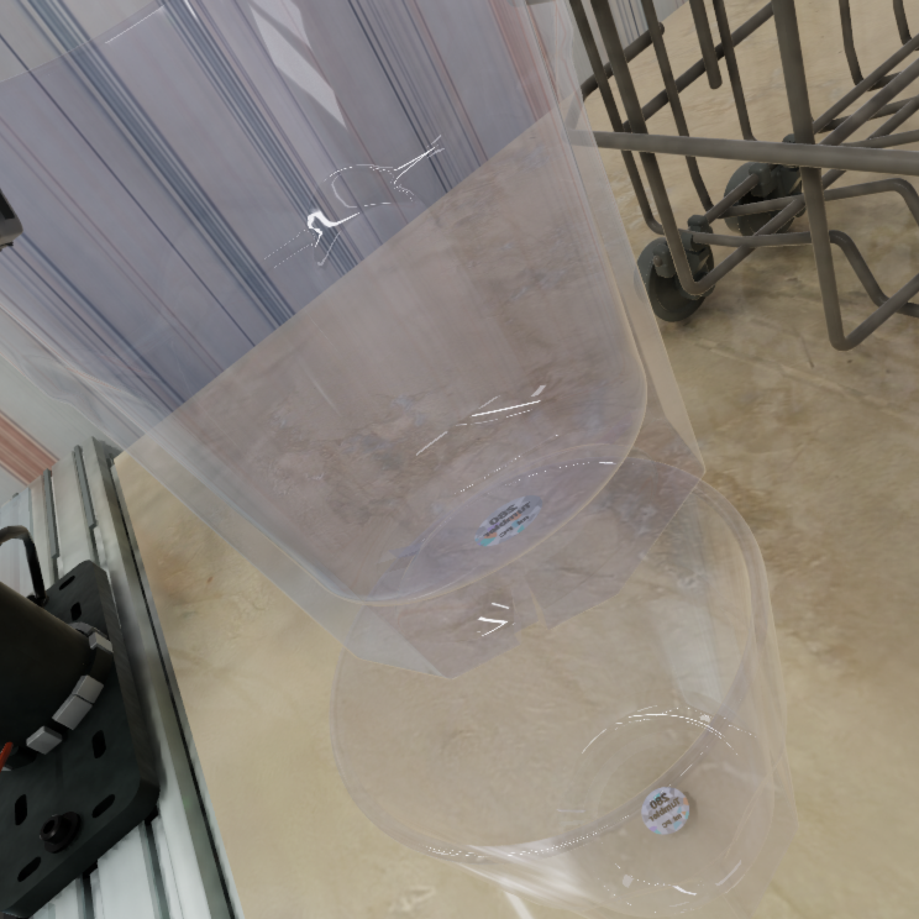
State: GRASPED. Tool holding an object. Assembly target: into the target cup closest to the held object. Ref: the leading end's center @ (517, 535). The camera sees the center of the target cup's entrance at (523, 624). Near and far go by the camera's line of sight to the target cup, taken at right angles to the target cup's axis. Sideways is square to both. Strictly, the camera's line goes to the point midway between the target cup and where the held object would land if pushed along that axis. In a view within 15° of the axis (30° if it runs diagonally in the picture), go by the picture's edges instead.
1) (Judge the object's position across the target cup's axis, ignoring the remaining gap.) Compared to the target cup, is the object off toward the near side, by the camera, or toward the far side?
Toward the far side, 1.7 mm.
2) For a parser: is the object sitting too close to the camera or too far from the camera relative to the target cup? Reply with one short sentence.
It is too far from the camera.
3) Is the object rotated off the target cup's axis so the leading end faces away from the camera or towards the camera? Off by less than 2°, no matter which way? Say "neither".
towards
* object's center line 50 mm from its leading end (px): (324, 243)
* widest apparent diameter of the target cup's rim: 452 px
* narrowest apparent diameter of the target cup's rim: 331 px
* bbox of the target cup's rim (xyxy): [338, 464, 749, 845]
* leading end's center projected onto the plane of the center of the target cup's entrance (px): (556, 592)
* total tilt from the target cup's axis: 15°
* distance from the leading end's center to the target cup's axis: 0.0081 m
